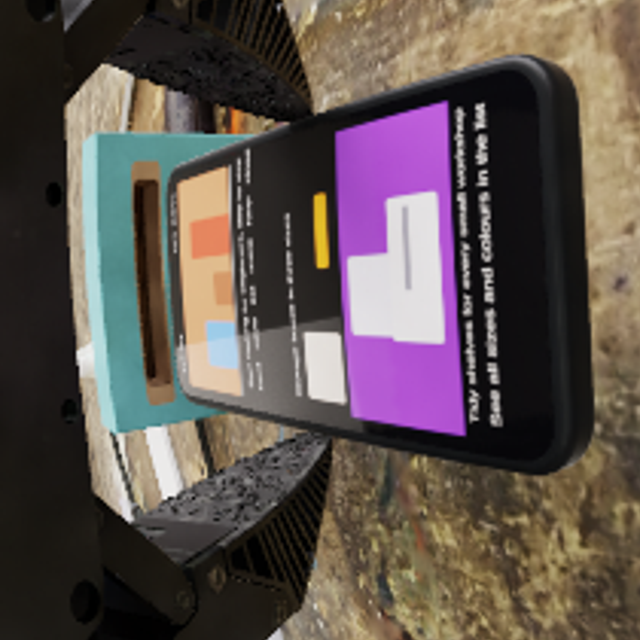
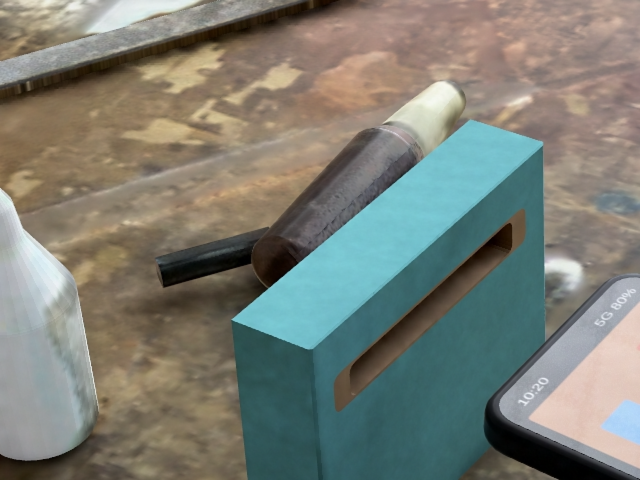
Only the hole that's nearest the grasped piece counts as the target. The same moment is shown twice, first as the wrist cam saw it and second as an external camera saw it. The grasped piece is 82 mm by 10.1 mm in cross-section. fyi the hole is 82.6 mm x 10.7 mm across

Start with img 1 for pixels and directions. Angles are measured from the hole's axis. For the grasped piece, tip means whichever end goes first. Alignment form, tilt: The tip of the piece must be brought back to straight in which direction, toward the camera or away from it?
The tip must be brought back 5° away from the camera.
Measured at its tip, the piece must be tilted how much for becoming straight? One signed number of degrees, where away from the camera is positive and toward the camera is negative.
+5°
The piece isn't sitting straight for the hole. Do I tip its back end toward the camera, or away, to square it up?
Toward
